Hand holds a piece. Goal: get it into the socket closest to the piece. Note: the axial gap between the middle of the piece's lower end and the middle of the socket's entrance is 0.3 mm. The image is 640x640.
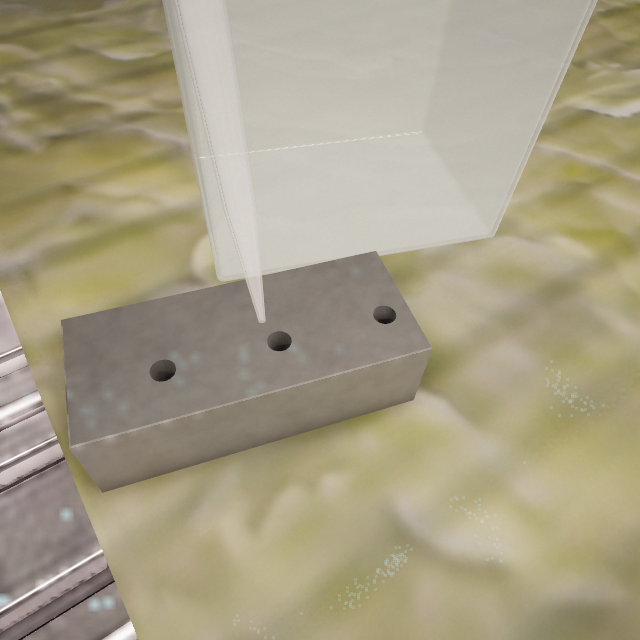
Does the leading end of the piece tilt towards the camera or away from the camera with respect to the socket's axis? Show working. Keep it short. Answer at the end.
If it were straight, the piece would be seen about 38° from end-on
It's seen about 55° from end-on
Its rear end leans 55 - 38 = 17° away from the camera, so its leading end points towards the camera
So: Towards
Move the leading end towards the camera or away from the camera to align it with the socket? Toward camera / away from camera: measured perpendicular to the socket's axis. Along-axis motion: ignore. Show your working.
Leading end at (262, 321), socket at (279, 341)
Gap along the axis ≈ 0.3 mm
Pushed straight in, it lands at (262, 321)
Its miss has a component of 20.1 px away from the camera
Scale that way ≈ 2.74 px/mm
Offset = 20.1 / 2.74 = 7.3 mm
So: Towards
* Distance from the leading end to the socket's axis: 8.7 mm
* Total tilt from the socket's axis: 17°
